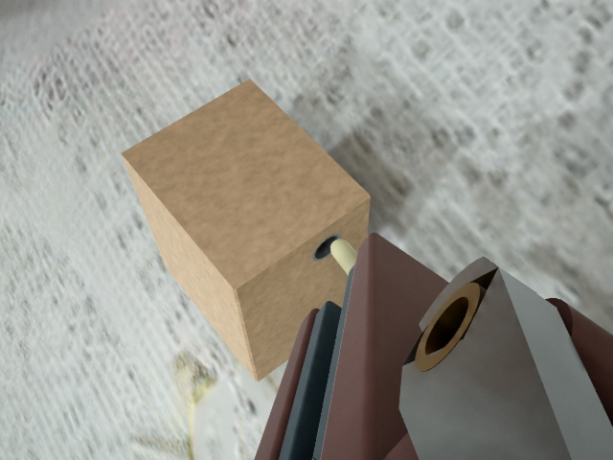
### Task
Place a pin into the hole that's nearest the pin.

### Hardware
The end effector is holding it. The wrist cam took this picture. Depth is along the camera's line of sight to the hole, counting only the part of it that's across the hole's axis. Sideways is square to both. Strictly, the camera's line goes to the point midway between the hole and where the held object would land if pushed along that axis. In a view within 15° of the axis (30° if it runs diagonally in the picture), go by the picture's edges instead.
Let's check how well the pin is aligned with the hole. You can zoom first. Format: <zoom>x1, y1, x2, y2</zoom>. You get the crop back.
<zoom>280, 180, 380, 280</zoom>
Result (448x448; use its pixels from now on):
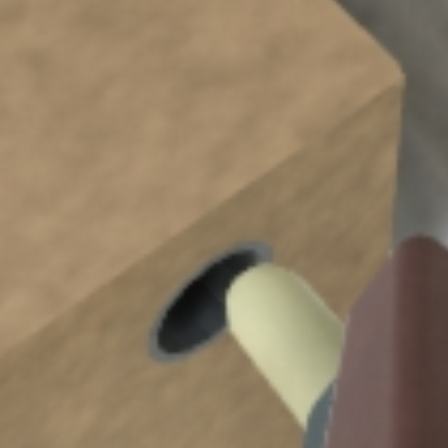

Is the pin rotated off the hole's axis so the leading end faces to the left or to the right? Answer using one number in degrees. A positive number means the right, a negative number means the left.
+3

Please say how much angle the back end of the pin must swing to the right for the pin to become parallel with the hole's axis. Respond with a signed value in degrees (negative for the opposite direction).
+3

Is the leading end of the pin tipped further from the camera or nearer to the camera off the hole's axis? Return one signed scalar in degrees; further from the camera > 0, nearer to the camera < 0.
+8

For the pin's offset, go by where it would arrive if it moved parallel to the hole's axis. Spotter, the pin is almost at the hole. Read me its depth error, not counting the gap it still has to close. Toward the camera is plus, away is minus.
+7.1 mm

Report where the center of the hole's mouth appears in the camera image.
(211, 302)

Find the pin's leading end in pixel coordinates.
(250, 286)

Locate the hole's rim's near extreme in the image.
(191, 281)

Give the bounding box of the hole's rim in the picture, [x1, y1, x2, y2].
[157, 250, 263, 353]

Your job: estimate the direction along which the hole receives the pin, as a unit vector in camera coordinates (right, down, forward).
[-0.62, -0.66, 0.43]

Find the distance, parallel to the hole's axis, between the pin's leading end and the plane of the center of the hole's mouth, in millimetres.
3.8 mm

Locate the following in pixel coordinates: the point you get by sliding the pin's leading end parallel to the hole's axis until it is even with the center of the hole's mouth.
(190, 223)

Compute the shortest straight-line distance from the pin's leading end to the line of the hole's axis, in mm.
7.3
